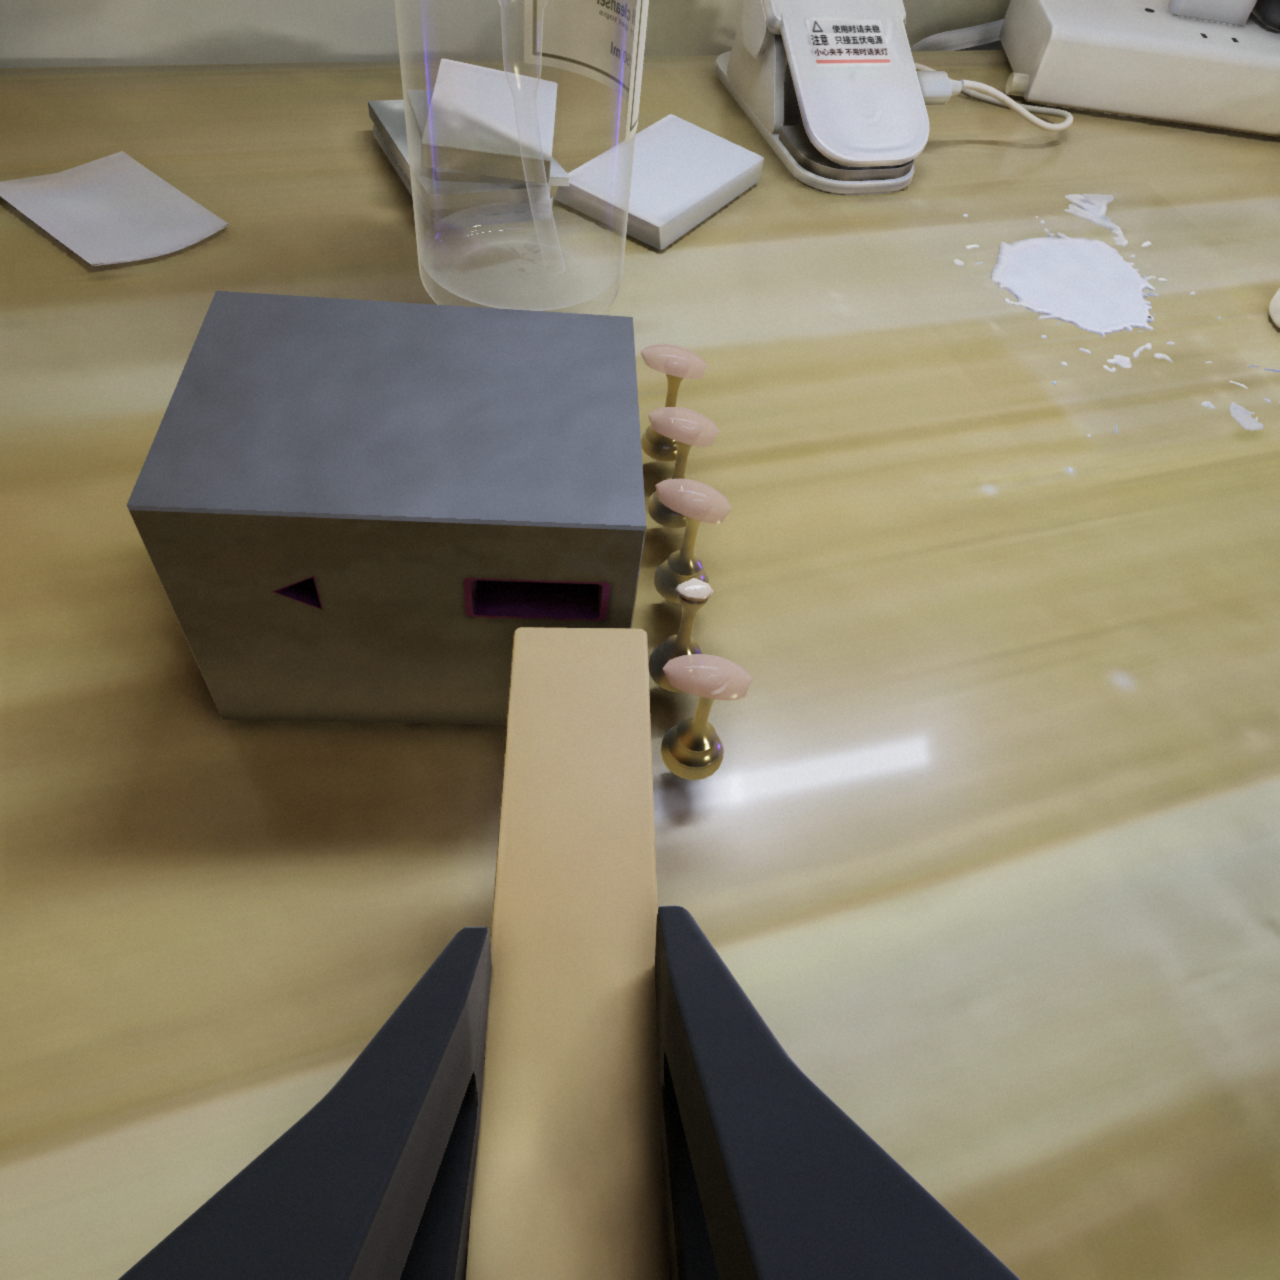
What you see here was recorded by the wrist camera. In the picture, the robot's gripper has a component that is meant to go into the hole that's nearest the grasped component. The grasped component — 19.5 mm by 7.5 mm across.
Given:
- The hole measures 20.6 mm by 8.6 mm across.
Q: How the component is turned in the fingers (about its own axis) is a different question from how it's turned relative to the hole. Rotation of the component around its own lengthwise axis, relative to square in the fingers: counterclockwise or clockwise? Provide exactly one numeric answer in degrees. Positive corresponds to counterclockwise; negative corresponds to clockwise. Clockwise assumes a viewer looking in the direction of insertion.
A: -1
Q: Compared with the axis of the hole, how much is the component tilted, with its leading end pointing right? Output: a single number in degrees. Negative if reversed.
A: 1
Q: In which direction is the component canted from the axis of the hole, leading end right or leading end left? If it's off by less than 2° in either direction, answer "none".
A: none
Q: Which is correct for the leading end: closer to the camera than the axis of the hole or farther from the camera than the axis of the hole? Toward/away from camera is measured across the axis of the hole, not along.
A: closer
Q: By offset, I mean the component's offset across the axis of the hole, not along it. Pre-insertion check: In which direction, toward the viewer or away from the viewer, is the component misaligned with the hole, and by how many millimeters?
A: Toward the viewer, 4.3 mm
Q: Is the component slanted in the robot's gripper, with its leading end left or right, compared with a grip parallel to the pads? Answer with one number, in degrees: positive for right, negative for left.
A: 0
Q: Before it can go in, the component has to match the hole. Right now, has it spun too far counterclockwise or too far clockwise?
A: counterclockwise
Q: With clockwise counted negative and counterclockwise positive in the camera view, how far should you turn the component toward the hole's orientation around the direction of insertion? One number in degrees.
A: -3°
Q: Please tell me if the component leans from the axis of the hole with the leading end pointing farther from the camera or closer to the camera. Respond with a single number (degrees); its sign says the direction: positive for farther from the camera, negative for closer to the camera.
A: 1
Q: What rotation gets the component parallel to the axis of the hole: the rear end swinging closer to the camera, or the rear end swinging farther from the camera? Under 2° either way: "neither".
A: neither
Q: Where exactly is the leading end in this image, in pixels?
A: [580, 642]
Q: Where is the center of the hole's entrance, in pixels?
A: [537, 600]
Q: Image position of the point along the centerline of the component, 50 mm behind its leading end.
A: [574, 977]
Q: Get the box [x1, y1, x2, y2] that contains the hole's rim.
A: [470, 580, 602, 618]
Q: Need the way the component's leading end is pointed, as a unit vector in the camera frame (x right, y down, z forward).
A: [-0.02, -0.78, 0.63]
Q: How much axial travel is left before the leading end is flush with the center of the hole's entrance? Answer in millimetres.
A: 11.8 mm
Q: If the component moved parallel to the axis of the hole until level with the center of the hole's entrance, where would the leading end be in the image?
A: [580, 583]
